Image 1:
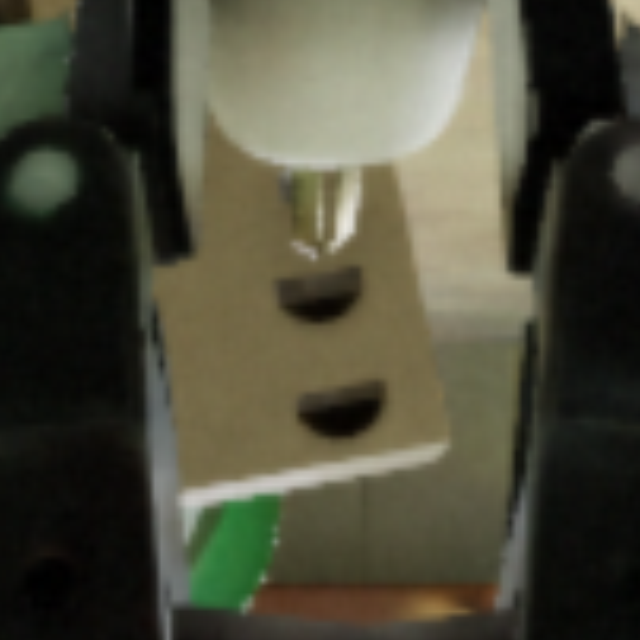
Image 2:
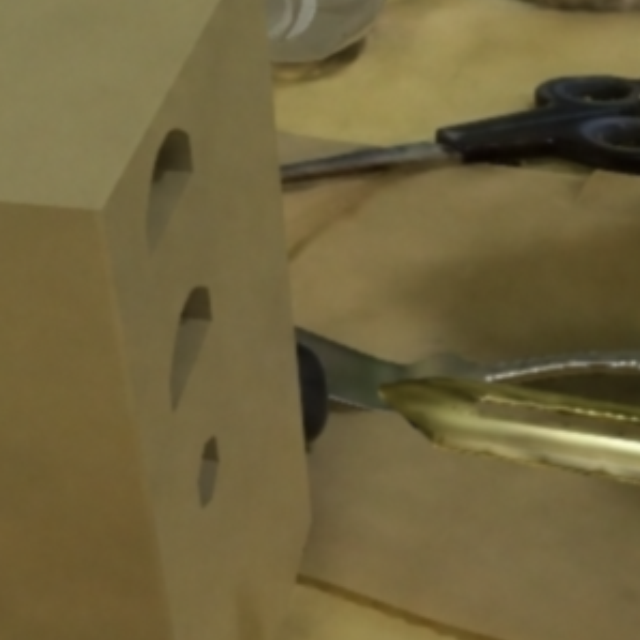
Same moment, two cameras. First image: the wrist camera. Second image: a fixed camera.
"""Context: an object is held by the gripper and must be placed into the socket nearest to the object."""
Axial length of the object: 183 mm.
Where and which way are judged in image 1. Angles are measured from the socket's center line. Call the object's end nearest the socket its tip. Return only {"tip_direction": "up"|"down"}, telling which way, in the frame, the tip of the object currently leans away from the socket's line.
{"tip_direction": "down"}
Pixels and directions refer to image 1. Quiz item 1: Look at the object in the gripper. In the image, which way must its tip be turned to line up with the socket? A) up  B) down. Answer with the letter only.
A
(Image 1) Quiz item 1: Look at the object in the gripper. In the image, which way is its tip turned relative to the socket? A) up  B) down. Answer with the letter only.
B
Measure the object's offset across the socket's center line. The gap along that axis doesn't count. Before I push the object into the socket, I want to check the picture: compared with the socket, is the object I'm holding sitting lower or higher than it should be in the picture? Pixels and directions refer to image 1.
higher
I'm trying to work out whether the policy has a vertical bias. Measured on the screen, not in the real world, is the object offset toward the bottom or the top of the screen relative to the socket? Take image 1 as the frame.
Top
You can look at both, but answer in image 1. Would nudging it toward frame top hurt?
Yes
